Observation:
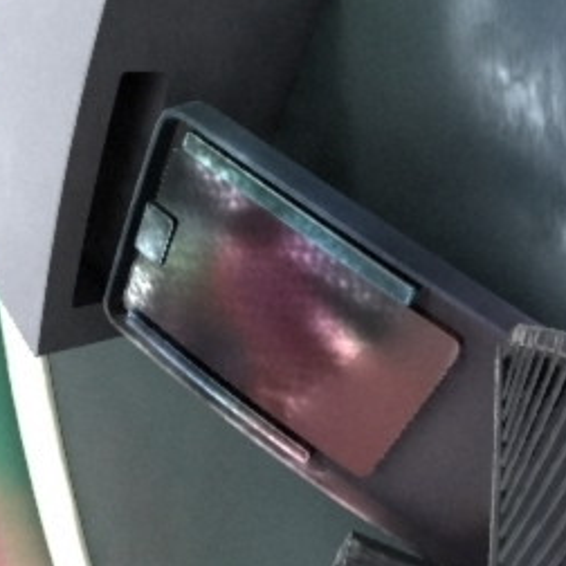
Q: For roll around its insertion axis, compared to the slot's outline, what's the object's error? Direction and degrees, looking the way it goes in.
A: Counterclockwise 2°
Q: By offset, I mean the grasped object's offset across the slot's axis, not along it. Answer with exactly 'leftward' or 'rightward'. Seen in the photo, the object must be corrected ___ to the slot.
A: leftward
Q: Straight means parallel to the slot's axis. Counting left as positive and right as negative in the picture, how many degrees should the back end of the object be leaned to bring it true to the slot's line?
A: 8°
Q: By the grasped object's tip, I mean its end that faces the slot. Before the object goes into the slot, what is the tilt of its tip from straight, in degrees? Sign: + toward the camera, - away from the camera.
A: +15°
